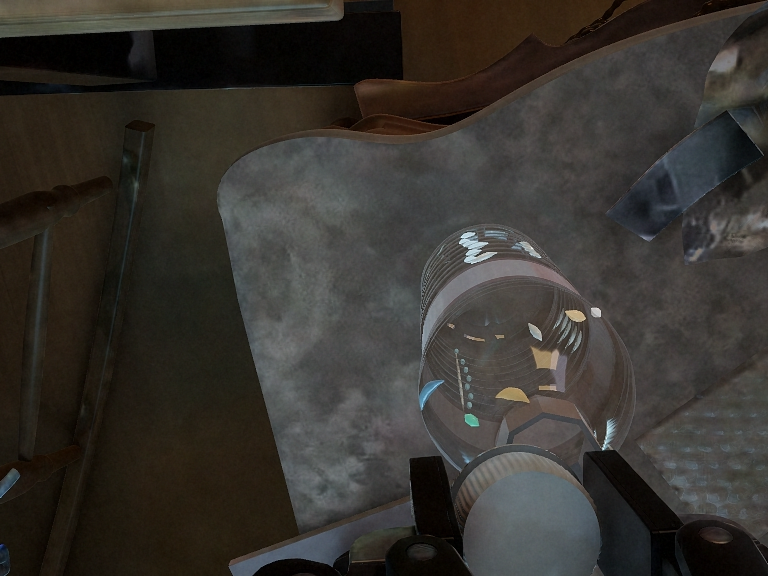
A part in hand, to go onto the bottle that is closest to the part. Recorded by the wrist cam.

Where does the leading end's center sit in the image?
(516, 514)

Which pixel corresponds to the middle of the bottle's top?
(551, 459)

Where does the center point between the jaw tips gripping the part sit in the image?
(513, 497)

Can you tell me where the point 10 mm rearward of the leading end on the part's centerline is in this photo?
(526, 530)

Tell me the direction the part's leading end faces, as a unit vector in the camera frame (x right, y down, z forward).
[-0.02, -0.01, 1.00]

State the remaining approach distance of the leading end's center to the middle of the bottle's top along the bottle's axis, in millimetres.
22.1 mm

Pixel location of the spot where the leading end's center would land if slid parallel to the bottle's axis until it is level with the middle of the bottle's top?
(505, 468)

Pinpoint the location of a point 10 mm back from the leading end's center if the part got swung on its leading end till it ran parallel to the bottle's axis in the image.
(522, 540)

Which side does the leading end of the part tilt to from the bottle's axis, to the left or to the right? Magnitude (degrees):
7.4 degrees left

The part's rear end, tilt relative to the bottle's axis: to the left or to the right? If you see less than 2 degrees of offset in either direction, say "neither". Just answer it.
right

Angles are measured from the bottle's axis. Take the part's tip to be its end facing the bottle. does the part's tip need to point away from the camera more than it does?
no
